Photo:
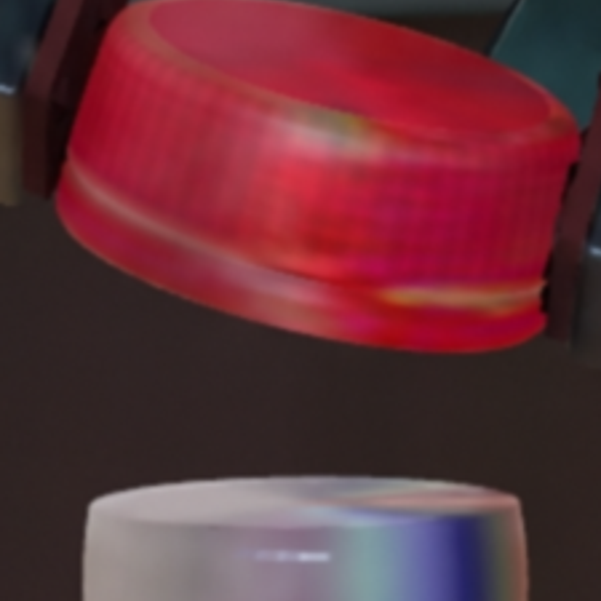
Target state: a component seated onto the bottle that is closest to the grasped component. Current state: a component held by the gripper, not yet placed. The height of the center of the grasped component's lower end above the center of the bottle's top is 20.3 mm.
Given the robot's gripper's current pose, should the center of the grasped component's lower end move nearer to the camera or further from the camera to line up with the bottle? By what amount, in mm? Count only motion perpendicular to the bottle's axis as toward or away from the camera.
5.0 mm further

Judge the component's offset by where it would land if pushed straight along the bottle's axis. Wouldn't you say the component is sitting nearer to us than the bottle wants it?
Yes

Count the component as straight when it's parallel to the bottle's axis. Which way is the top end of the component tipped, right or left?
It's tipped right.

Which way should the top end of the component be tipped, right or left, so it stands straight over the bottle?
It should be tipped left.

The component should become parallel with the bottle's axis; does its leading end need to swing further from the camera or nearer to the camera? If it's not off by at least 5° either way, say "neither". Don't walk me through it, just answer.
nearer

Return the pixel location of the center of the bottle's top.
(304, 503)

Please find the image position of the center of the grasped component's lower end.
(300, 263)

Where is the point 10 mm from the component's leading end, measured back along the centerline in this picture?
(329, 147)

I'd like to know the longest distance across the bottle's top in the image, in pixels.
436

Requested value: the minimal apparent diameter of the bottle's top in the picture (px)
55

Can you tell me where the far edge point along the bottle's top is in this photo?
(303, 476)

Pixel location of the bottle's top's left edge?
(85, 505)

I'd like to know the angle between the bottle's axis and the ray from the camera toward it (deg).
83

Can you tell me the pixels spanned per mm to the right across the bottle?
12.1

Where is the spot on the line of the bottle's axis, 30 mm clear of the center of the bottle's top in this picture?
(300, 140)

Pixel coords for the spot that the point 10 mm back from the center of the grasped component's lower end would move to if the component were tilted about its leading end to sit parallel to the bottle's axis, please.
(299, 140)

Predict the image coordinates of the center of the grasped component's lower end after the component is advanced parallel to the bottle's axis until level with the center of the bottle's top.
(303, 510)
